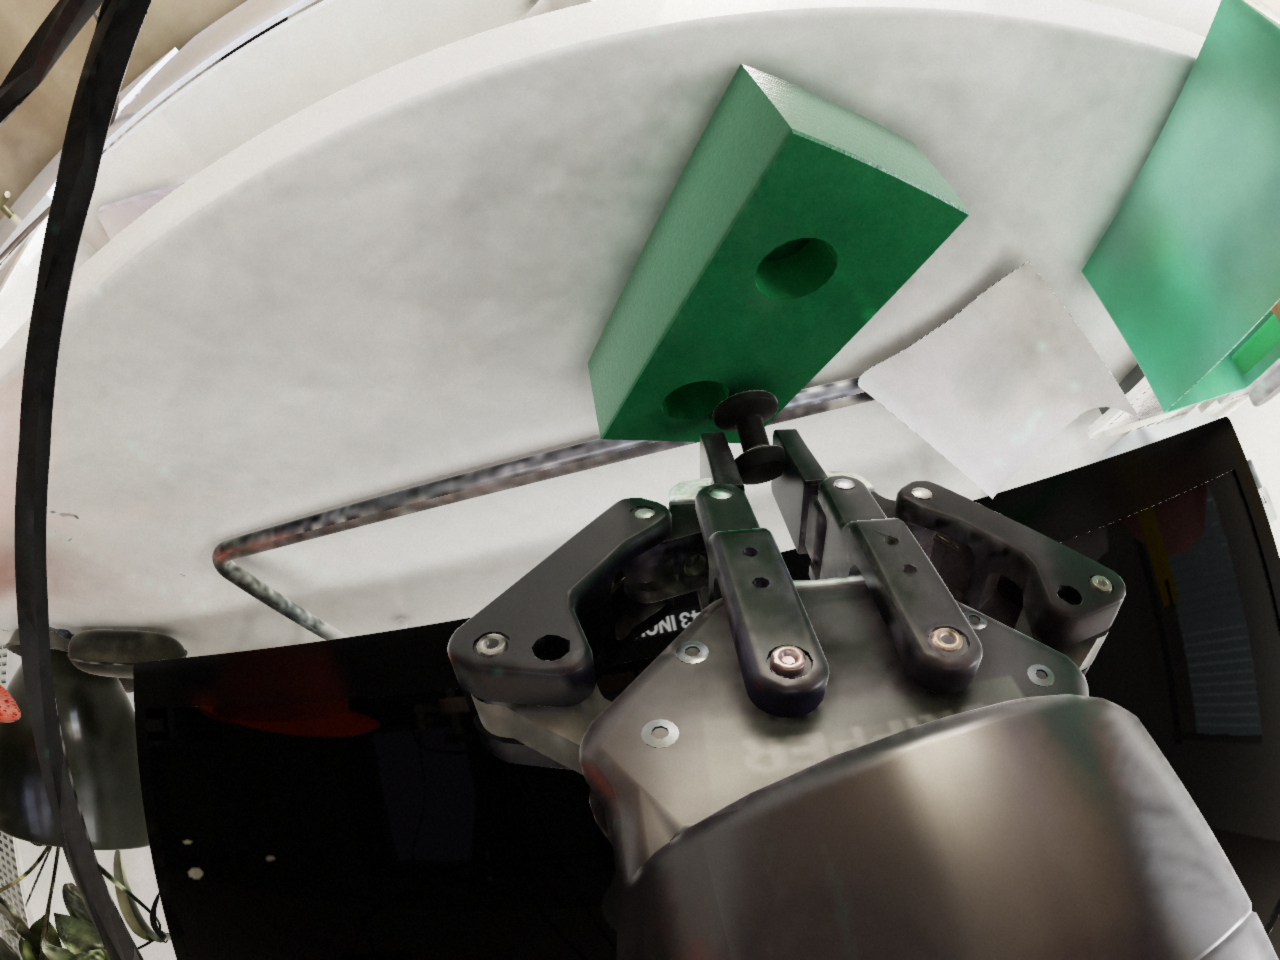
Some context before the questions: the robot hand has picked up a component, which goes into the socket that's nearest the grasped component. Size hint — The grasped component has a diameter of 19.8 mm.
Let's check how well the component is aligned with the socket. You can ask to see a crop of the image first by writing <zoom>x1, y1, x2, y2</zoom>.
<zoom>610, 290, 840, 520</zoom>
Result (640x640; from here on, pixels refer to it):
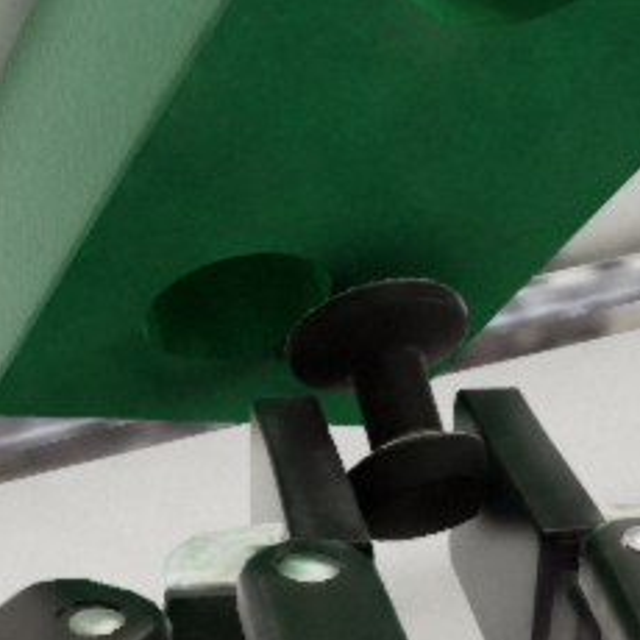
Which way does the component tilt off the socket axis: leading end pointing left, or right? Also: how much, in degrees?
1° right
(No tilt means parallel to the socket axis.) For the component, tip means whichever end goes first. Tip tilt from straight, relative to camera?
2° toward the camera.
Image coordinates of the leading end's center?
(373, 324)
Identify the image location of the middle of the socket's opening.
(238, 308)
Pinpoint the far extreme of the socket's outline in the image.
(254, 352)
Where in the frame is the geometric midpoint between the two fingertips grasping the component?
(386, 473)
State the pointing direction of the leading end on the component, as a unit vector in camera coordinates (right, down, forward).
[-0.18, -0.91, 0.37]
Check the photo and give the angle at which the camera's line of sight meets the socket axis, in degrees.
59
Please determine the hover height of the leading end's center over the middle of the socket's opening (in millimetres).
4.9
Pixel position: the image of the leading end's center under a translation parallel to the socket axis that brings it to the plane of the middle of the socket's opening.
(361, 287)
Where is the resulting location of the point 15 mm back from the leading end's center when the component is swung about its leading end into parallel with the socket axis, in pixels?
(411, 447)
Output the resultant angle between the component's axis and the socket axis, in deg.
2
